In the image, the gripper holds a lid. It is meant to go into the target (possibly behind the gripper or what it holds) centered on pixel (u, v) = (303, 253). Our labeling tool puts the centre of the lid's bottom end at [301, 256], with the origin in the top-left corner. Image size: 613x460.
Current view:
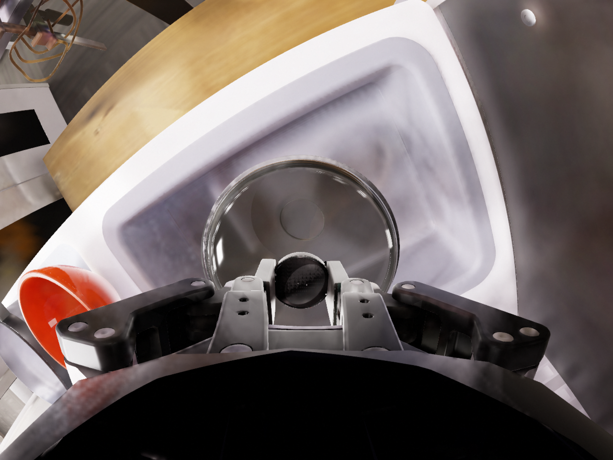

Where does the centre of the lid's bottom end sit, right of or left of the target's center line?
left
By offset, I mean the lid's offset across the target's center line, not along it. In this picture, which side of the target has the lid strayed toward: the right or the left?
It has strayed toward the left.
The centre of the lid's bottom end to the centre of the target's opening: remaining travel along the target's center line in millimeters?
10.4 mm
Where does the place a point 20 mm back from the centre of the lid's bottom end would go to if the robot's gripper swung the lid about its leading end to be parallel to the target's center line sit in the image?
[301, 273]
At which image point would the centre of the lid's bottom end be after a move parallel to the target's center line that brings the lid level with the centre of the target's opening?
[301, 249]
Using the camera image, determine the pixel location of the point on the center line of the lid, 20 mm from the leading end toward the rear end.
[301, 270]
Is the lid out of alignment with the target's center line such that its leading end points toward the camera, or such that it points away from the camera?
away
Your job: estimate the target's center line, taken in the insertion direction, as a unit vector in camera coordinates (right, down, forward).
[-0.01, -0.38, 0.92]
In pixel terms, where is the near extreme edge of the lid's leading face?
[302, 154]
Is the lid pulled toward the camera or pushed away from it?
pulled
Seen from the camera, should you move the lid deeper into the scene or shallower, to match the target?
Deeper
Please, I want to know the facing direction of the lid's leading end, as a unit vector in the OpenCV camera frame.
[-0.01, -0.29, 0.96]
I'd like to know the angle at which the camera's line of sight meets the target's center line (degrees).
27
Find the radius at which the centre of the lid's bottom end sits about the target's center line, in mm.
3.1
